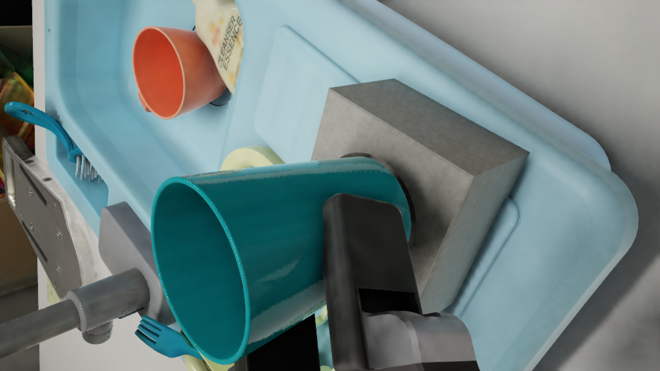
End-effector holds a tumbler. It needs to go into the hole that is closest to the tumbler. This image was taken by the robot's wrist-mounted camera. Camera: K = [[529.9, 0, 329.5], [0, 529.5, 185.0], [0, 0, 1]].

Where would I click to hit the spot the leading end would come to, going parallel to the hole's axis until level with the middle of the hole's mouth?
(389, 202)

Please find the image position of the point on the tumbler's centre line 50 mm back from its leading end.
(206, 267)

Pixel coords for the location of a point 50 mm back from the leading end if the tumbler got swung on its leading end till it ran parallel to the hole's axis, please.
(215, 273)

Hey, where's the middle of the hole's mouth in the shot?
(365, 212)

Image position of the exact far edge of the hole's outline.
(327, 227)

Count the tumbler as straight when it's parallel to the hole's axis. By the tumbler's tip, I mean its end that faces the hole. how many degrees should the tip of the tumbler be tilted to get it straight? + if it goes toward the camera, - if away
-3°

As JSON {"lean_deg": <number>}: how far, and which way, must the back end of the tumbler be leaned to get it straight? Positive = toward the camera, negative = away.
{"lean_deg": 3}

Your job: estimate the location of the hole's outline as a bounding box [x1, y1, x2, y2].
[321, 152, 415, 270]

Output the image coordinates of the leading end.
(368, 211)

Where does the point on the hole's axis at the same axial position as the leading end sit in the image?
(344, 220)

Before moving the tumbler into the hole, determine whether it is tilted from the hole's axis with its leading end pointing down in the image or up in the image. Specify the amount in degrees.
down, 2 degrees

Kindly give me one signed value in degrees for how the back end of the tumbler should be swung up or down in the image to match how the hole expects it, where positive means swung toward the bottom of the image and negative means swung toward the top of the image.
+2°

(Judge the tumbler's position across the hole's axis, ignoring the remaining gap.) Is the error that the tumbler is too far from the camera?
No

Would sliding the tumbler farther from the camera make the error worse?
No
